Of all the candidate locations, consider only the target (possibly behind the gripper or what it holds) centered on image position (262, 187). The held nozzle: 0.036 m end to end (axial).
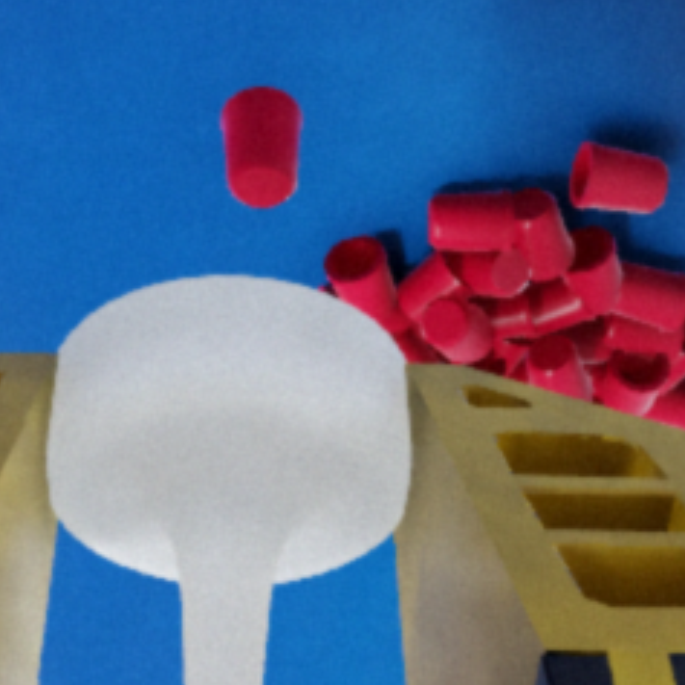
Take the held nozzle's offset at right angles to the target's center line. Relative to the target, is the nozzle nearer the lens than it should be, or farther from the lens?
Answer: Nearer

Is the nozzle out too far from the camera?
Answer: No

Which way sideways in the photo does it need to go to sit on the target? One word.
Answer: right

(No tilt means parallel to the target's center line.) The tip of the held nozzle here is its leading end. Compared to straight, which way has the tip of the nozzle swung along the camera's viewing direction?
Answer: Toward the camera
